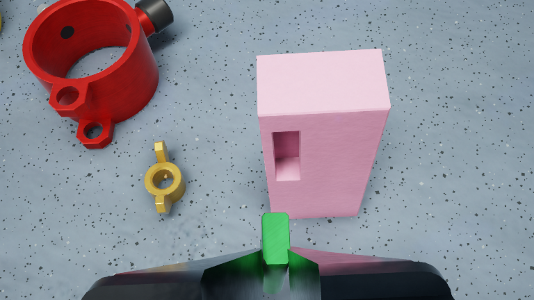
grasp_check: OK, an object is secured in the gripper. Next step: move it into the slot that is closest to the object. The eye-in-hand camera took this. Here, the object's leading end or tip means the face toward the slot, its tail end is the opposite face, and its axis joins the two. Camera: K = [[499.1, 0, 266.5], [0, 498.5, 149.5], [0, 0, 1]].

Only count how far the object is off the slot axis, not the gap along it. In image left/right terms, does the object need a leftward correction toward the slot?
No
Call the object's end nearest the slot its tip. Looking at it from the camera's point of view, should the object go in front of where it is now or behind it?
behind
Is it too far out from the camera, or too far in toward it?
Too far in toward the camera, 2.8 mm.
